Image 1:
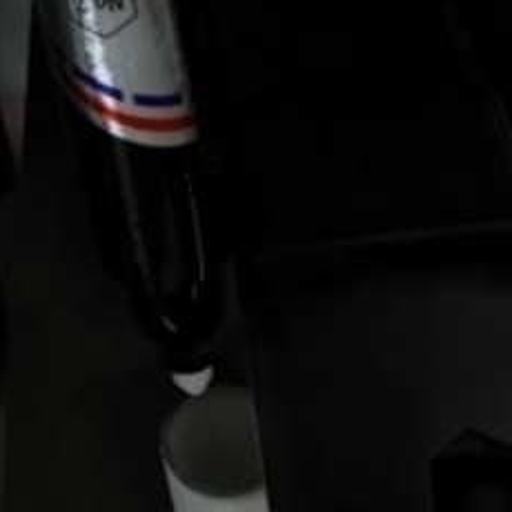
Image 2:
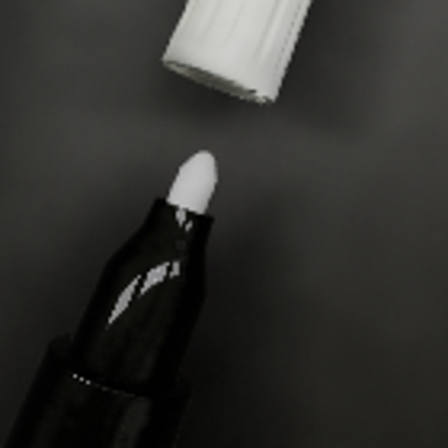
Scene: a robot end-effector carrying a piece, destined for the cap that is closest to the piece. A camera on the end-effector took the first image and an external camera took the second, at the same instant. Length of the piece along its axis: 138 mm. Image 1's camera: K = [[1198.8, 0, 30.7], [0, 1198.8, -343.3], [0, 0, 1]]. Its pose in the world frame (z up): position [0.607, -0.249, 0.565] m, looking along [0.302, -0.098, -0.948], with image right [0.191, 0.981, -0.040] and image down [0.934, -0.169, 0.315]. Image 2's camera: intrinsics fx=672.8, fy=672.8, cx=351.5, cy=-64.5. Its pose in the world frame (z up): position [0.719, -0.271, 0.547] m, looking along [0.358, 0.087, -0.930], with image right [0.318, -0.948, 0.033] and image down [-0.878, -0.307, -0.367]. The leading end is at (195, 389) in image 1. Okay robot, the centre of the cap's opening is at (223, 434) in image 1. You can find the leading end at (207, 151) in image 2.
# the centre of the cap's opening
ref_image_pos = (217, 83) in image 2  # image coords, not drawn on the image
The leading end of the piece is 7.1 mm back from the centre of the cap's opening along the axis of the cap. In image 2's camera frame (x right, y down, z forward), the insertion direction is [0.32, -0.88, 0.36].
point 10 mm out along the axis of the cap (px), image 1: (209, 364)
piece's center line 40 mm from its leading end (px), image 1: (133, 75)
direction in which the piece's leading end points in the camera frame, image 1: [0.19, 0.93, 0.31]
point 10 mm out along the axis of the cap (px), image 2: (181, 171)
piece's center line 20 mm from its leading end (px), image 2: (127, 351)
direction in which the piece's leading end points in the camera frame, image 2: [0.32, -0.88, 0.36]
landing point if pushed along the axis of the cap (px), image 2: (232, 88)
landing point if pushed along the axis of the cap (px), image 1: (205, 439)

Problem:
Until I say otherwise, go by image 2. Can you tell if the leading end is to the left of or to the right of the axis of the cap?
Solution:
right

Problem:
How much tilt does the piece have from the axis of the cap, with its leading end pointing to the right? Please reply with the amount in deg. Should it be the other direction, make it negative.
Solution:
0.1

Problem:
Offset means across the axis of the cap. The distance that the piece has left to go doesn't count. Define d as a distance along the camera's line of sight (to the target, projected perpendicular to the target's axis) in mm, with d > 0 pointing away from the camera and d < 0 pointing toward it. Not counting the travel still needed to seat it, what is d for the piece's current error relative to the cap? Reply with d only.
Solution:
-0.7

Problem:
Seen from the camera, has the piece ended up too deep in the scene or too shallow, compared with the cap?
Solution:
Too shallow
